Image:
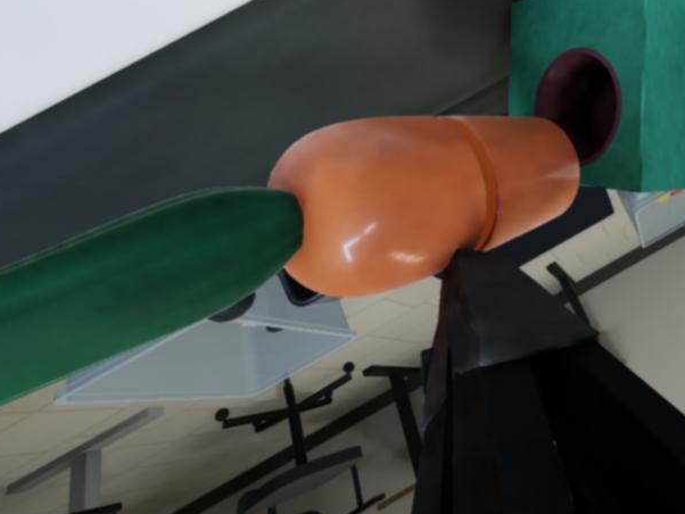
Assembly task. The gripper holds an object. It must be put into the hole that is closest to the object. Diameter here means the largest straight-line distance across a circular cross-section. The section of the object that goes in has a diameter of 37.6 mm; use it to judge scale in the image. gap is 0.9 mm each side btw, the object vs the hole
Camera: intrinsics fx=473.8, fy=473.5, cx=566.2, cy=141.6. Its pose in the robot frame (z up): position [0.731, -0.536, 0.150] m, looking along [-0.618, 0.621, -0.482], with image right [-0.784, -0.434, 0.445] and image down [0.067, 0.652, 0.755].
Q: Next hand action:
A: Swing the object's rear end 6 deg up in the image and 10 deg away from the camera, pivoting on its leading end. Shift the object 21.3 mm up in the image and 2.8 mm away from the camera. Then slide it straight in.

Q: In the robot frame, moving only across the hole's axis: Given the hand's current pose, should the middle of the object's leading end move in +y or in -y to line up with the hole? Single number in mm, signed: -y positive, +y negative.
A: +12.4

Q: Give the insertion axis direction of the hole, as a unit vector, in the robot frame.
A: [-0.99, 0.14, 0.00]

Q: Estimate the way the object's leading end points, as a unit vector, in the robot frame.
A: [-0.96, 0.19, -0.21]

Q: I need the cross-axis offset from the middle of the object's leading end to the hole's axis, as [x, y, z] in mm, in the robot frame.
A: [-1.8, -12.4, -17.5]
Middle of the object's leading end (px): (536, 168)
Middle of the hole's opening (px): (574, 107)
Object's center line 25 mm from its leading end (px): (481, 180)
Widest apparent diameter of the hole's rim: 109 px
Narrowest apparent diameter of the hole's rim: 78 px
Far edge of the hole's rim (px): (537, 108)
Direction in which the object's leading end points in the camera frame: [0.58, -0.09, 0.81]
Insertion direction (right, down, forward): [0.72, 0.03, 0.70]
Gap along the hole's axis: 18.7 mm
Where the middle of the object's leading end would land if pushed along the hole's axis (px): (576, 167)
